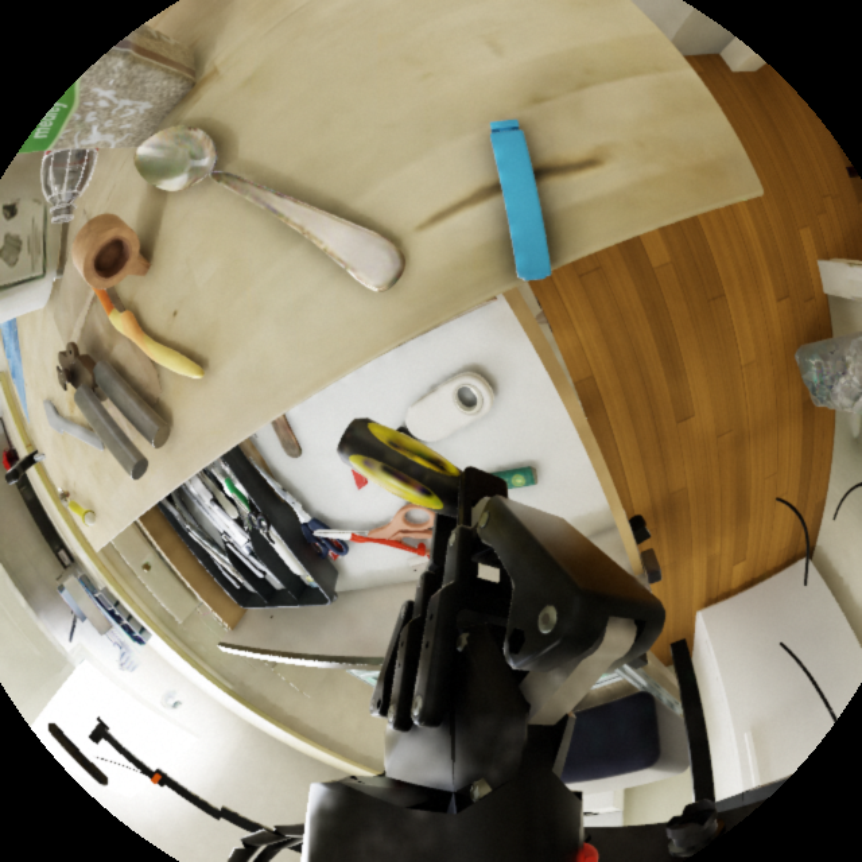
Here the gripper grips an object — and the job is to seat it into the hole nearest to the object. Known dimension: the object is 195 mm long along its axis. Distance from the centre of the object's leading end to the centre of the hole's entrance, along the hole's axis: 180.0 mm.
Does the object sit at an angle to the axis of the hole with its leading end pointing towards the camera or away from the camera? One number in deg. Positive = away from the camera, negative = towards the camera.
6

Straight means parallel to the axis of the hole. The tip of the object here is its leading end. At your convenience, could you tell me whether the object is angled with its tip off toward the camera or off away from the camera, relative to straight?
Away

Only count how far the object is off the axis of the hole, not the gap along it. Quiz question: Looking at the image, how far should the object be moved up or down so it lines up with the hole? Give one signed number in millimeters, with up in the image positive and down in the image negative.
-15 mm

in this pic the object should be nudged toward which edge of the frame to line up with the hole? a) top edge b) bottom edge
b

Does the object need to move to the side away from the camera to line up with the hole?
No

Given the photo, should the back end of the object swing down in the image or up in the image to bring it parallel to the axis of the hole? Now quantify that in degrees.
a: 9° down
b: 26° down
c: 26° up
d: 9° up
a

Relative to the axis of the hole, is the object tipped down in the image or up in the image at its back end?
Up

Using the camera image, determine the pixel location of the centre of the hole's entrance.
(112, 258)

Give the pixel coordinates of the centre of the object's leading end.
(344, 434)

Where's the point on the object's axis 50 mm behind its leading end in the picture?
(439, 486)

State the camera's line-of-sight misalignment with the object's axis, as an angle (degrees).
79°

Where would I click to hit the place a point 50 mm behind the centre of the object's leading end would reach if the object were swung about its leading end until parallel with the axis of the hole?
(429, 499)

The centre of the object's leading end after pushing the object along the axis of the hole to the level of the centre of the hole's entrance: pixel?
(140, 253)

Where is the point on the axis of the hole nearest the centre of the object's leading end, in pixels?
(321, 458)
